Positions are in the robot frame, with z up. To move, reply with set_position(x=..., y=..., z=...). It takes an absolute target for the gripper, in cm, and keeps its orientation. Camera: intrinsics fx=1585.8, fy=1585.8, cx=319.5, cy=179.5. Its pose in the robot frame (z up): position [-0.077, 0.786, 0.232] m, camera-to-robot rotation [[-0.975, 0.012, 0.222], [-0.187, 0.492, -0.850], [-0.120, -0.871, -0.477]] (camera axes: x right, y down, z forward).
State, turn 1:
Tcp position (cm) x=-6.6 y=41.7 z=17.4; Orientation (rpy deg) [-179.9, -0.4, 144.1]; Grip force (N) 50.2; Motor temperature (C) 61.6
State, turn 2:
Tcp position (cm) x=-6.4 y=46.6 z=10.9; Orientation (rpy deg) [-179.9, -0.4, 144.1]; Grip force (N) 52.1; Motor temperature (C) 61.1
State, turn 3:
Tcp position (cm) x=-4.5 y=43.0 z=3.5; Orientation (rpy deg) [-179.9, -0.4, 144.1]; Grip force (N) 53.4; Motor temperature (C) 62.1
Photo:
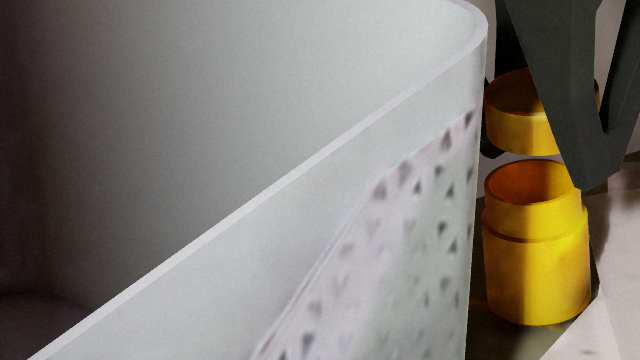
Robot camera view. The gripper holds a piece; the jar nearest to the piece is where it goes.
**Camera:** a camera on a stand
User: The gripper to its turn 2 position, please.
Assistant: set_position(x=-6.4, y=46.6, z=10.9)
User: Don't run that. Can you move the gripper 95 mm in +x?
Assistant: set_position(x=5.0, y=43.0, z=3.5)
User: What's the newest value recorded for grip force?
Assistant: 53.4 N
